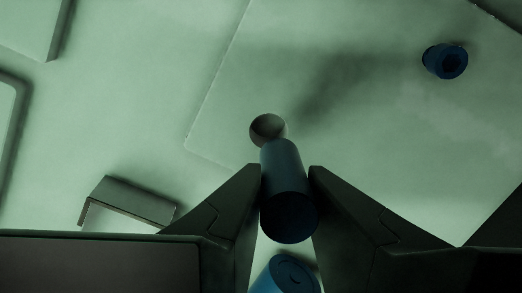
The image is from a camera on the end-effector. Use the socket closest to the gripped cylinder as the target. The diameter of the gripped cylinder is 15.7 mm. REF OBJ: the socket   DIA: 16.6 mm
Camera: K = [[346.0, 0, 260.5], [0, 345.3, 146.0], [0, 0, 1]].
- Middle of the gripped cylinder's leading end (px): (279, 156)
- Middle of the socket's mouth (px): (268, 131)
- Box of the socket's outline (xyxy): [249, 113, 287, 149]
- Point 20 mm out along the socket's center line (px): (270, 151)
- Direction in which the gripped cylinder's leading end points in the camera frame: [-0.01, -0.31, 0.95]
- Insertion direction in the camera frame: [-0.01, -0.41, 0.91]
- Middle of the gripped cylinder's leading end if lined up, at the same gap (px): (270, 148)
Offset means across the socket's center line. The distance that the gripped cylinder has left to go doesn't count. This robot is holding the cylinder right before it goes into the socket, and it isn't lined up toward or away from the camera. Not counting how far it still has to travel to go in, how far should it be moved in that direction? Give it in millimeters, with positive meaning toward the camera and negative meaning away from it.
+3.9 mm
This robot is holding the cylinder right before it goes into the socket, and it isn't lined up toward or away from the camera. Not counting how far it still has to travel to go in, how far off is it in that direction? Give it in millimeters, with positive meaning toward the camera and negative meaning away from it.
-3.9 mm
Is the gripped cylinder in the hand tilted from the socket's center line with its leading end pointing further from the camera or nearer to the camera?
Further
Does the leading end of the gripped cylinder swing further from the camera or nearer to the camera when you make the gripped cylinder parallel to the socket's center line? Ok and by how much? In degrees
Nearer, 6 degrees
